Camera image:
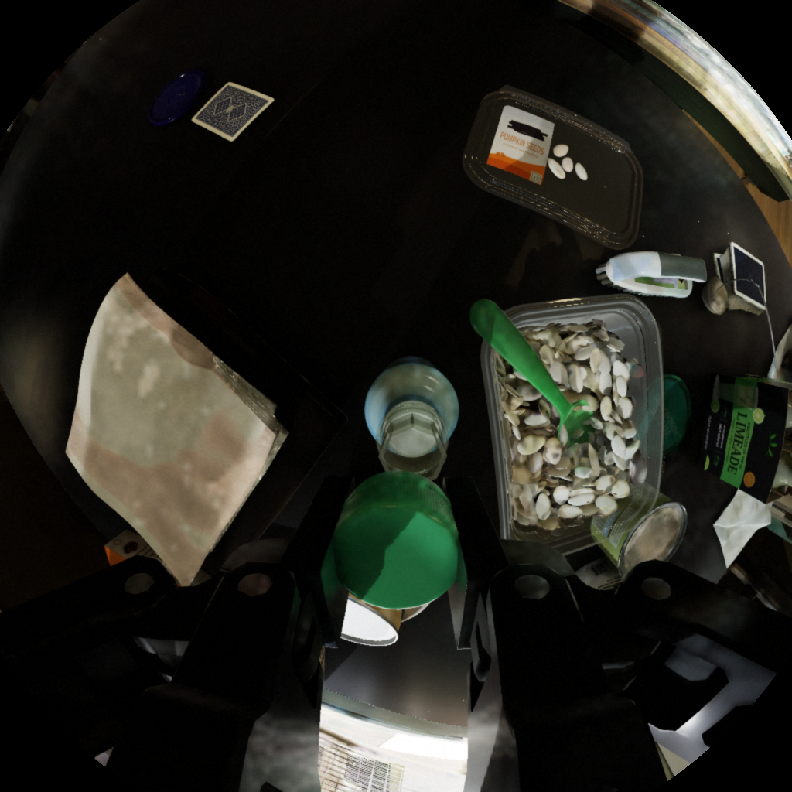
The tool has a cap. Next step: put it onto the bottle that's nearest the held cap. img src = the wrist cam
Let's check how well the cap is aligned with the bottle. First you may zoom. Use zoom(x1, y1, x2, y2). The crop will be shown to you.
zoom(280, 370, 530, 620)
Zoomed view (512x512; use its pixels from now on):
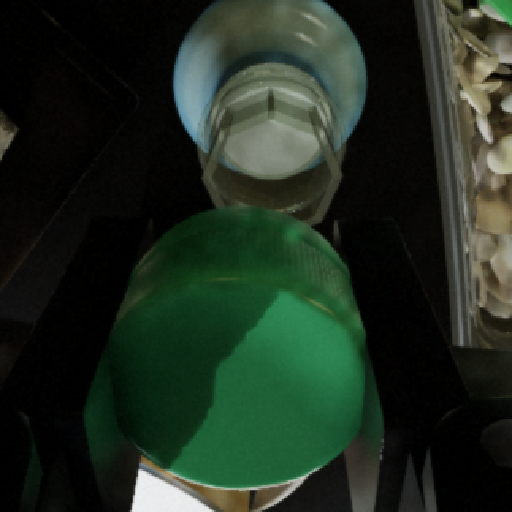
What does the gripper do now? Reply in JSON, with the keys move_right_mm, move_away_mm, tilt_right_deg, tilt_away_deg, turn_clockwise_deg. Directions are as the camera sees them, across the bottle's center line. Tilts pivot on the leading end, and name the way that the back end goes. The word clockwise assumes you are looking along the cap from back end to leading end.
{"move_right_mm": 3.3, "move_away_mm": -6.4, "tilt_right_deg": -1, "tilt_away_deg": 5, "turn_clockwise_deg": 0}
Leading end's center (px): (242, 307)
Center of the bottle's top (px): (272, 177)
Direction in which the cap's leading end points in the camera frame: [0.03, -0.08, 1.00]
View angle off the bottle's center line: 20°
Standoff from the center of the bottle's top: 27 mm
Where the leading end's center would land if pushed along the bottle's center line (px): (248, 216)
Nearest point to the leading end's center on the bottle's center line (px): (273, 259)
